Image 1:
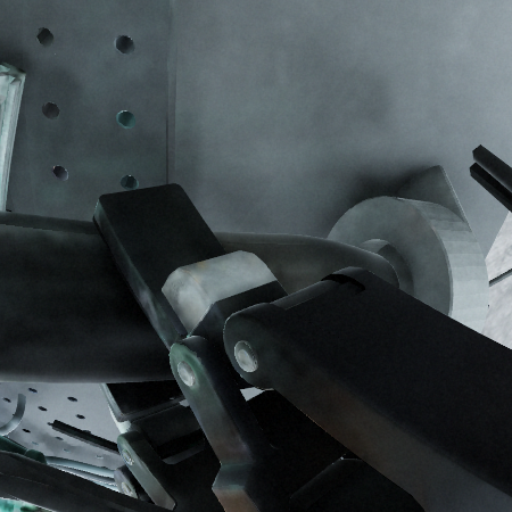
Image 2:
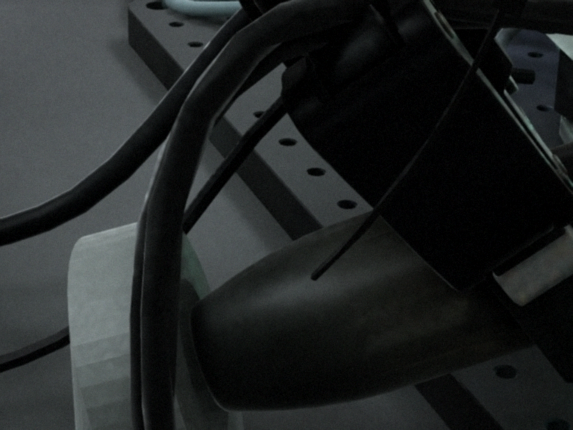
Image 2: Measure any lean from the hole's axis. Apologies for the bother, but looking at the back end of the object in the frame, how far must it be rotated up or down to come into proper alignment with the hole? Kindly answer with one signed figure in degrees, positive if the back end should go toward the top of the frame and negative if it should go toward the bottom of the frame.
-4°
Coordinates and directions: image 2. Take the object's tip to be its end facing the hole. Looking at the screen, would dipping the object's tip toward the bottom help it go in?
No
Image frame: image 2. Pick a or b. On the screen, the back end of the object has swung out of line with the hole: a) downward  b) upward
b
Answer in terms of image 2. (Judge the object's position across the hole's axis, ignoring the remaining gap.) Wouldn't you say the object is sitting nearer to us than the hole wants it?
Yes
